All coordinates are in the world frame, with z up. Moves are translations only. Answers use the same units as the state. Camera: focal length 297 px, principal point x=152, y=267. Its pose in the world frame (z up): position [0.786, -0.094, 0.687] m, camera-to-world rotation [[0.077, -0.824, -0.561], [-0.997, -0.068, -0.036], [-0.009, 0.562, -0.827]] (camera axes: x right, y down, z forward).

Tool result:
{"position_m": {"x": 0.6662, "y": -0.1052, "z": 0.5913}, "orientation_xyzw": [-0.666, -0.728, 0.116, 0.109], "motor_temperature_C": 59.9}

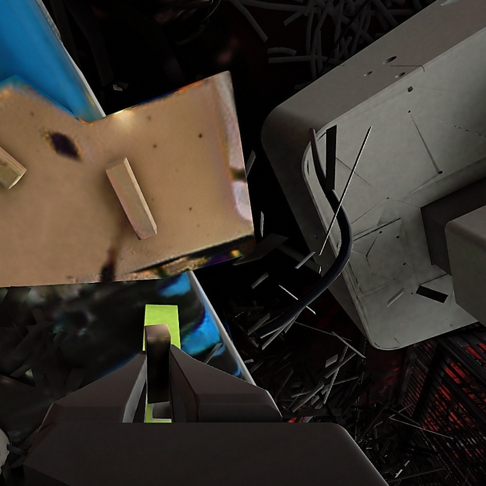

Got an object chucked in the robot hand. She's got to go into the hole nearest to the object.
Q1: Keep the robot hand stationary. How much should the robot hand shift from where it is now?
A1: {"x": 0.0000, "y": 0.0000, "z": 0.0000}
